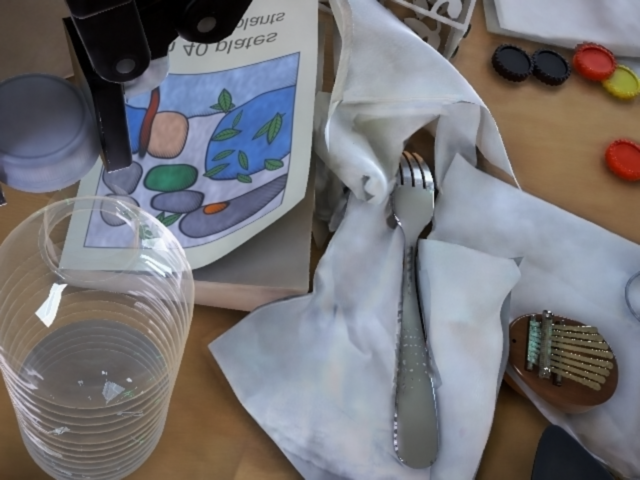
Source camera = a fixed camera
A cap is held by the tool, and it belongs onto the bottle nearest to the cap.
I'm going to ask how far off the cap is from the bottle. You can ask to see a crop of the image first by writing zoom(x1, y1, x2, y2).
zoom(0, 50, 280, 330)
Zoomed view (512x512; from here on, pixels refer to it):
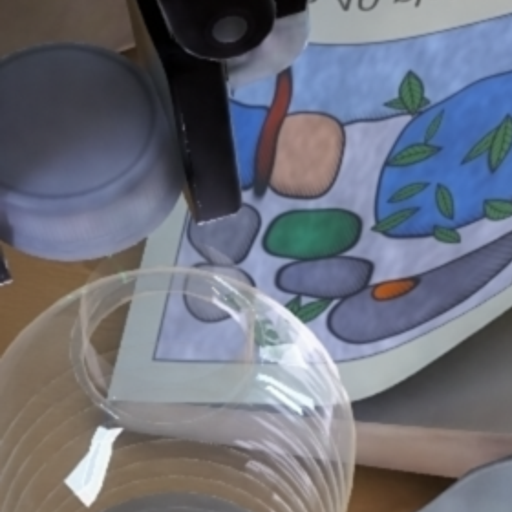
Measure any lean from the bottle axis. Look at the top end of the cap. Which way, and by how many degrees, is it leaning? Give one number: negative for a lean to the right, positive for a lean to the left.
+7°
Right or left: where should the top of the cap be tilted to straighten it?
right
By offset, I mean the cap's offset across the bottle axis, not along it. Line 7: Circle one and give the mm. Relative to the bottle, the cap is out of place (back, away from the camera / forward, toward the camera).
Back, away from the camera, 16 mm
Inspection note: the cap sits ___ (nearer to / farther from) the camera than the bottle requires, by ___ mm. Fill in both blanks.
Farther from, 16 mm
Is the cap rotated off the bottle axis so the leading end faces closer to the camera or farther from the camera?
farther
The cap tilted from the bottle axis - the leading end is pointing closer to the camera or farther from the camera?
farther
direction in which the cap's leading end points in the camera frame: [-0.15, 0.44, 0.89]
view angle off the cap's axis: 35°
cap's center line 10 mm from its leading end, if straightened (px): (73, 126)
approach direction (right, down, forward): [-0.25, 0.48, 0.84]
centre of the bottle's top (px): (169, 341)
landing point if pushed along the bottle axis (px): (87, 252)
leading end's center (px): (78, 171)
